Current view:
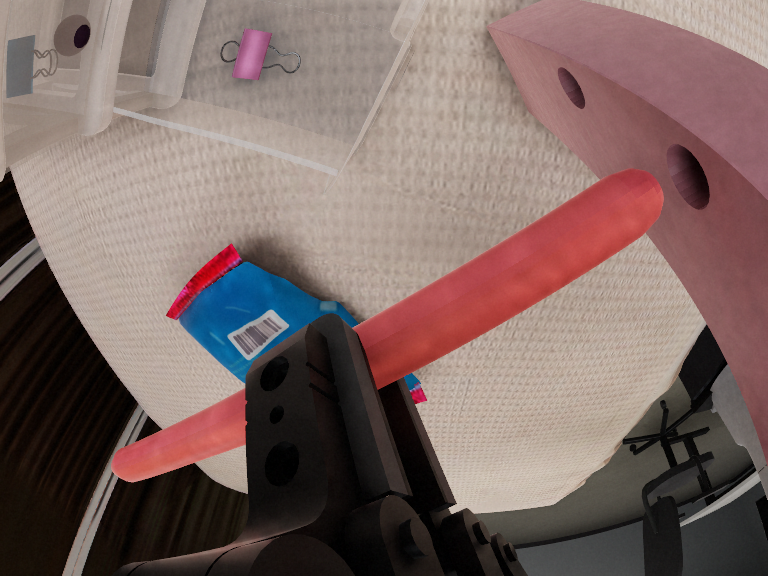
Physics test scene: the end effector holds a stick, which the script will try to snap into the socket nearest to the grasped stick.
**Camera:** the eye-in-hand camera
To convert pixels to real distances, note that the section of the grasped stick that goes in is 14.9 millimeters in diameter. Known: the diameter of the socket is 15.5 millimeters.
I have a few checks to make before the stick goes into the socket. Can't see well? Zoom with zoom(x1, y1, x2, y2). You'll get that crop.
zoom(458, 10, 768, 320)
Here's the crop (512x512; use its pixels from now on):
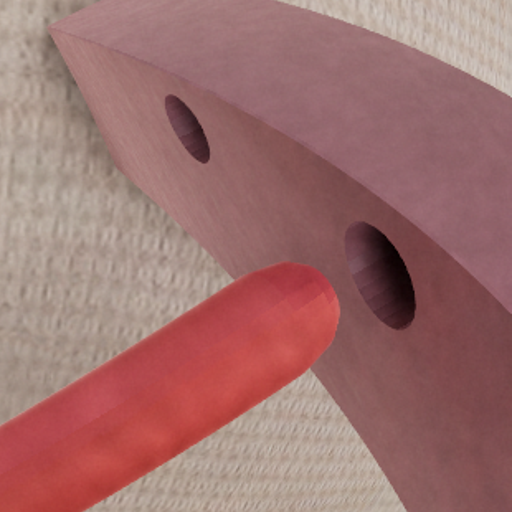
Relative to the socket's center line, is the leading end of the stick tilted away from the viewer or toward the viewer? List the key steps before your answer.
If it were straight, the stick would be seen about 65° from end-on
It's seen about 54° from end-on
Its tail end leans 65 - 54 = 11° toward the viewer, so its leading end points away from the viewer
Final answer: away
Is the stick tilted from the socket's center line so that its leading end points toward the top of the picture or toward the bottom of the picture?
up
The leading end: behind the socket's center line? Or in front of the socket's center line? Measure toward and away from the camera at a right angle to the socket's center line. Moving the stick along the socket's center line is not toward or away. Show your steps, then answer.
Leading end at (316, 296), socket at (378, 276)
Gap along the axis ≈ 9.6 mm
Pushed straight in, it lands at (365, 268)
Its miss has a component of 8.5 px away from the viewer
Scale that way ≈ 3.32 px/mm
Offset = 8.5 / 3.32 = 2.6 mm
Final answer: behind
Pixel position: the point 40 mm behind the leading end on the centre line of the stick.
(78, 442)
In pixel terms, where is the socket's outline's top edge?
(350, 223)
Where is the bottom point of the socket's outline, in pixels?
(404, 330)
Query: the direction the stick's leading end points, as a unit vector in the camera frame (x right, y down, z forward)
[0.85, -0.49, -0.20]
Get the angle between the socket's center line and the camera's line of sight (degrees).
59°
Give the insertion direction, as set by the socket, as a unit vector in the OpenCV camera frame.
[0.81, -0.43, -0.39]
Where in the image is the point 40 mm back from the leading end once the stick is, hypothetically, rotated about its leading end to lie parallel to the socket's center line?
(68, 426)
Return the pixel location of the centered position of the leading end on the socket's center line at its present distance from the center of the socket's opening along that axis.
(329, 304)
